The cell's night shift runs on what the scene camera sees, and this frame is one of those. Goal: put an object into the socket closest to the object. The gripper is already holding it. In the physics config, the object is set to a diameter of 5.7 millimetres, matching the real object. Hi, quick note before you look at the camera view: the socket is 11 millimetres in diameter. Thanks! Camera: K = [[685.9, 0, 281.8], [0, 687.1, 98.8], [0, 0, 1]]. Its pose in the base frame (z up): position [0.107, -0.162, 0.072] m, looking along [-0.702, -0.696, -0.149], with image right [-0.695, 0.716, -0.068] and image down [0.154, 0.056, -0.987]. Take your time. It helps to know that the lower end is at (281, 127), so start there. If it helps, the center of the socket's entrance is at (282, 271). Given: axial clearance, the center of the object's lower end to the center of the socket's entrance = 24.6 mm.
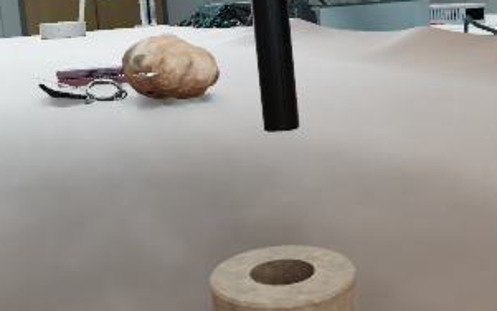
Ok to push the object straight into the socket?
Yes. It's lined up and straight, so slide it straight in.

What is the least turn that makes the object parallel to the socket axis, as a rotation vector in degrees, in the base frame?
[0, -2, 0]

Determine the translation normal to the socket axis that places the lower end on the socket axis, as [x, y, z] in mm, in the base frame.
[0.6, -1.6, 0.0]

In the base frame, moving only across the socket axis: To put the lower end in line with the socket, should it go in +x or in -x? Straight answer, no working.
+x

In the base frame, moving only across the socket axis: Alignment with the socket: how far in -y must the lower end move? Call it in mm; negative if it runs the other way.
1.6

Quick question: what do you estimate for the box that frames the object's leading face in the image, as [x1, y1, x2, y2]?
[264, 123, 299, 132]

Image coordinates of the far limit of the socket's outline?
(281, 259)

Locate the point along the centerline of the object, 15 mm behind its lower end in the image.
(272, 35)

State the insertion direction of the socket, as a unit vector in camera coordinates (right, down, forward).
[0.07, 0.99, 0.15]

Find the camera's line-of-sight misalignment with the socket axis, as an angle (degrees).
67°

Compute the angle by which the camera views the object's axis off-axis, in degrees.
78°

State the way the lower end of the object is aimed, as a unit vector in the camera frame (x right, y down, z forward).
[0.10, 0.98, 0.17]

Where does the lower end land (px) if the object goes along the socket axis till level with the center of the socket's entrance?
(291, 272)

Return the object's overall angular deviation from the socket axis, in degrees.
2°
